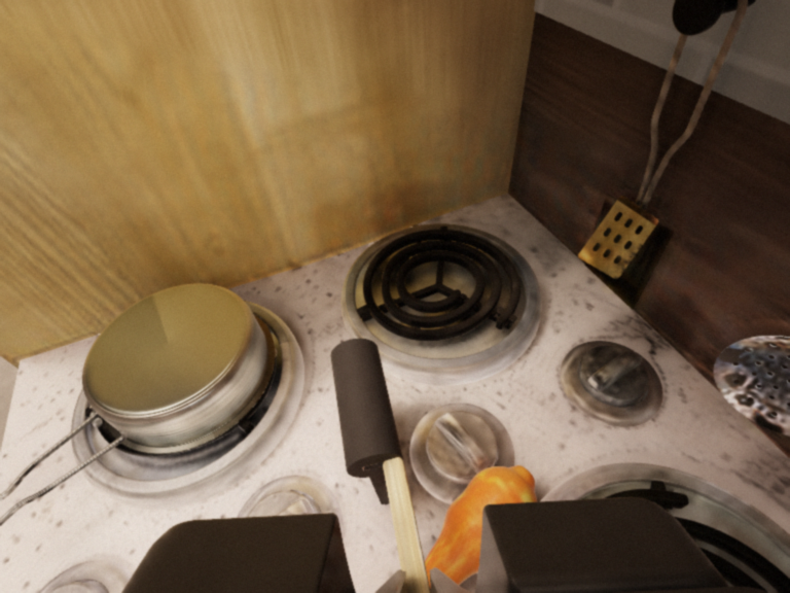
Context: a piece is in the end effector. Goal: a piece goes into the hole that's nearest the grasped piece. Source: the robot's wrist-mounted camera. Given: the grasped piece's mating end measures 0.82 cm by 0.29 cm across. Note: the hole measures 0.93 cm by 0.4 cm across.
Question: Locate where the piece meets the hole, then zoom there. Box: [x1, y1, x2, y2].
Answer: [330, 420, 440, 530]
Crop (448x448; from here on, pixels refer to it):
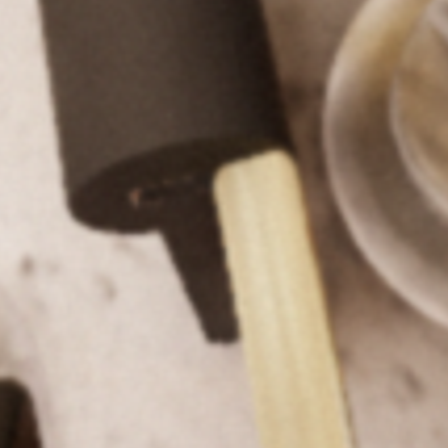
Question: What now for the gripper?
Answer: Roll the piece 8° clockwise, as seen from its rear end. Move the piece 7 mm to the left and 4 mm further from the camera. Then slide it straight in.
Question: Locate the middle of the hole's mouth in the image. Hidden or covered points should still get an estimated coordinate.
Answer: [183, 187]
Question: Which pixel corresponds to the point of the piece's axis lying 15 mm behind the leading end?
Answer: [285, 325]
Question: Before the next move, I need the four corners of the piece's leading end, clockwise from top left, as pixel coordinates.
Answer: [210, 169], [290, 147], [296, 157], [217, 179]
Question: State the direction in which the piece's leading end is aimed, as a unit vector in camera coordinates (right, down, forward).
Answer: [-0.20, -0.74, 0.65]
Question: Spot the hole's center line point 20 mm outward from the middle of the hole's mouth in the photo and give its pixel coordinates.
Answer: [223, 404]
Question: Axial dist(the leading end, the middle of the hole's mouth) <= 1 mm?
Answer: Yes
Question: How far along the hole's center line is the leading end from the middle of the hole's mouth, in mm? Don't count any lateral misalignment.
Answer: 1 mm
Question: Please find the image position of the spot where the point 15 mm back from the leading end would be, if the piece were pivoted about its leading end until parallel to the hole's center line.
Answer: [288, 324]
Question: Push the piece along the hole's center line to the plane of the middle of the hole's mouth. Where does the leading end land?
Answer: [252, 156]
